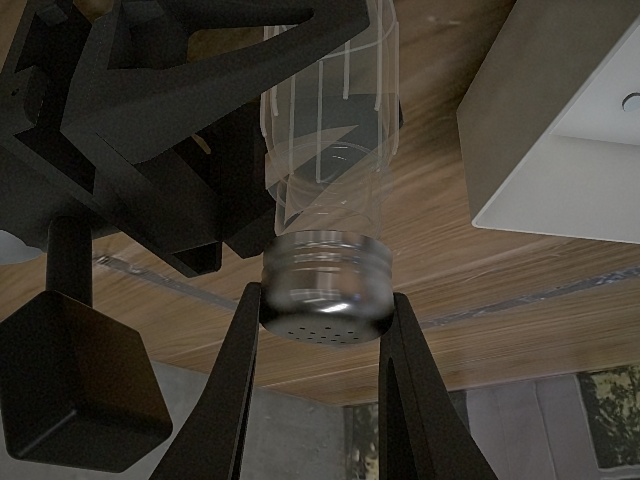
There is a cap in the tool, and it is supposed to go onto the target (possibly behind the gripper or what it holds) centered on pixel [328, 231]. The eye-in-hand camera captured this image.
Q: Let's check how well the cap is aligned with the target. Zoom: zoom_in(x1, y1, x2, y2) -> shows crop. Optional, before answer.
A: zoom_in(190, 130, 440, 380)
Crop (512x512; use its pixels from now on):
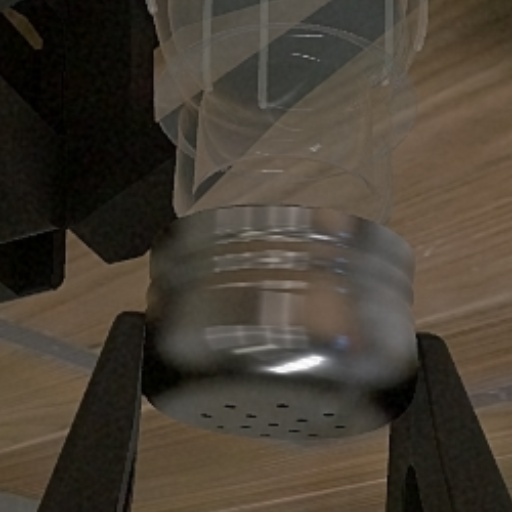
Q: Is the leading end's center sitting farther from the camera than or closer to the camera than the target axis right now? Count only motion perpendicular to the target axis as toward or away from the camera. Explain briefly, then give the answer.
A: Leading end at [282, 257], target at [283, 207]
Gap along the axis ≈ 10.4 mm
Pushed straight on, it lands at [284, 187]
Its miss has a component of 20.7 px closer to the camera
Scale that way ≈ 3.77 px/mm
Offset = 20.7 / 3.77 = 5.5 mm
Answer: closer
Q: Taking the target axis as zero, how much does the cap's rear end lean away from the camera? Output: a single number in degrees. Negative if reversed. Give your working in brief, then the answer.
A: If it were straight, the cap would be seen about 63° from end-on
It's seen about 69° from end-on
Its rear end leans 69 - 63 = 6° farther from the camera, so its leading end points closer to the camera
Answer: 6
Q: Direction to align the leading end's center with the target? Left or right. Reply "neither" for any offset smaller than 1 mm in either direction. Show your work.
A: Leading end at [282, 257], target at [283, 207]
Gap along the axis ≈ 10.4 mm
Pushed straight on, it lands at [284, 187]
Its miss has a component of 0.3 px right
Scale that way ≈ 7.48 px/mm
Offset = 0.3 / 7.48 = 0.0 mm
Answer: neither
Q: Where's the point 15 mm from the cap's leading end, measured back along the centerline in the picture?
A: [276, 373]
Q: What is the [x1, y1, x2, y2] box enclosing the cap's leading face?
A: [150, 202, 415, 301]
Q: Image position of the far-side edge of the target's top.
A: [282, 258]
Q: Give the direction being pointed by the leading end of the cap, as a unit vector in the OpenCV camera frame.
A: [0.06, -0.92, 0.39]
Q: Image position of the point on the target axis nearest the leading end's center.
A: [281, 276]
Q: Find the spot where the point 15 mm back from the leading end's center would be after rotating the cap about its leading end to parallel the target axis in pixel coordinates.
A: [279, 369]
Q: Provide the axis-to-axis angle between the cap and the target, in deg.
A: 6
